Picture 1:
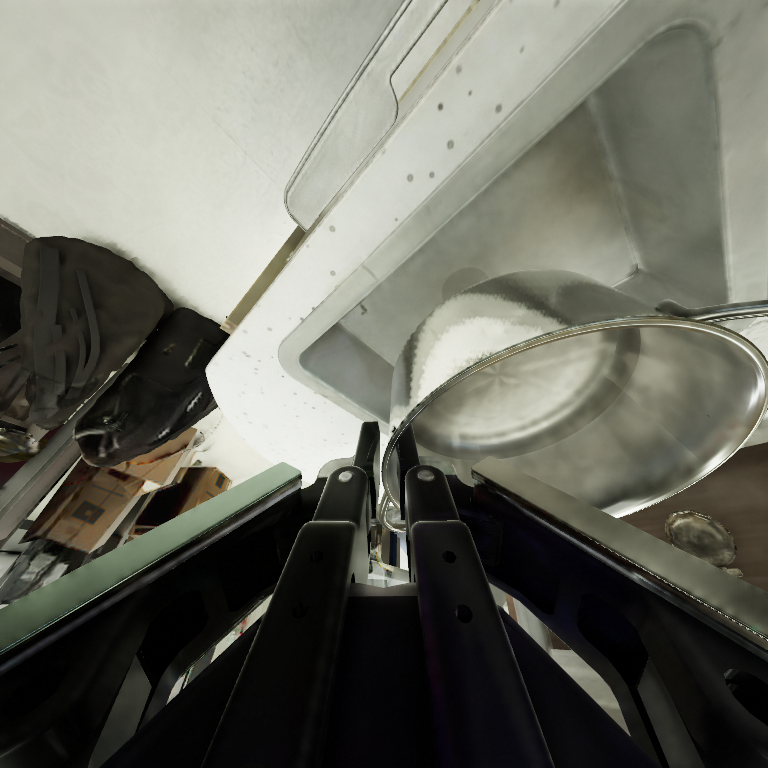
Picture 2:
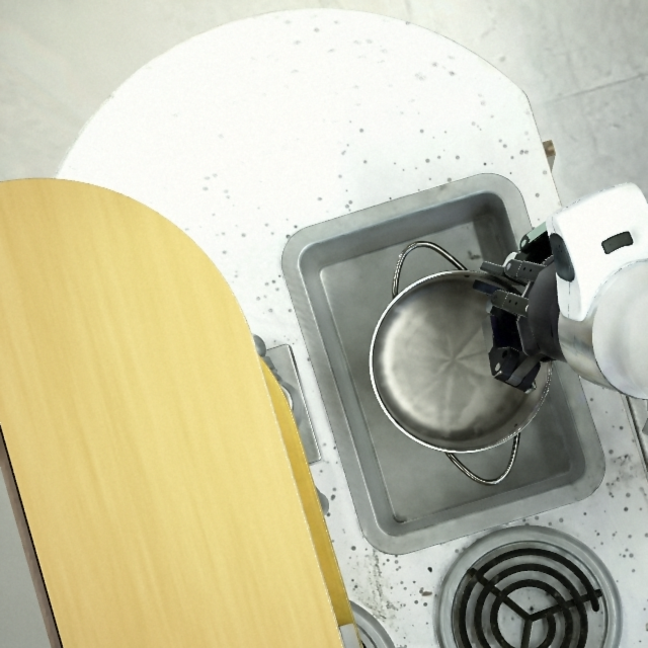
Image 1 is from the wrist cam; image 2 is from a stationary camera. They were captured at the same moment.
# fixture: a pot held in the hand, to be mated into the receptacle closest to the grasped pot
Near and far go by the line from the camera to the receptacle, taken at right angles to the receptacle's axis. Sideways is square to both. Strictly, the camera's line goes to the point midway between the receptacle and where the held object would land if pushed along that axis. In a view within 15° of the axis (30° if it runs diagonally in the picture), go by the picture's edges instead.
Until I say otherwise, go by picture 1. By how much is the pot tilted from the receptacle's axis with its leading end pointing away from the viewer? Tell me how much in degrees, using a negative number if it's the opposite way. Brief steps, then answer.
Leading end at (497, 373)
50 mm back along its center line: (535, 447)
If it were straight, that would be at (523, 455)
The difference has a component of 4.7 px toward the viewer
At about 1.12 px/mm, that's 4.7 / 1.12 = 4.2 mm
Its back end leans asin(4.2 / 50) = 5° that way, so its leading end points away from the viewer
Answer: 5
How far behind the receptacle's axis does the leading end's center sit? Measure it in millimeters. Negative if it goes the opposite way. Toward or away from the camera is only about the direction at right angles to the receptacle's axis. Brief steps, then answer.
Leading end at (497, 373), receptacle at (486, 346)
Gap along the axis ≈ 33.2 mm
Pushed straight in, it lands at (485, 336)
Its miss has a component of 10.2 px toward the viewer
Scale that way ≈ 1.15 px/mm
Offset = 10.2 / 1.15 = 8.9 mm
Answer: -8.9
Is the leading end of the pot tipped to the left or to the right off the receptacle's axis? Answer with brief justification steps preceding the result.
Leading end at (497, 373)
50 mm back along its center line: (535, 447)
If it were straight, that would be at (523, 455)
The difference has a component of 14.5 px to the right
At about 2.58 px/mm, that's 14.5 / 2.58 = 5.6 mm
Its back end leans asin(5.6 / 50) = 6° that way, so its leading end points to the left
Answer: left
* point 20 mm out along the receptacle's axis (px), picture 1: (492, 368)
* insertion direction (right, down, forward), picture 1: [0.05, -0.74, 0.67]
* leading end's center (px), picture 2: (453, 359)
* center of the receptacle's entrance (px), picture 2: (441, 362)
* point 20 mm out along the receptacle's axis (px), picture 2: (441, 359)
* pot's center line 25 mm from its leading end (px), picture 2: (456, 360)
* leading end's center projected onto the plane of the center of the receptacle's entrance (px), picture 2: (453, 363)
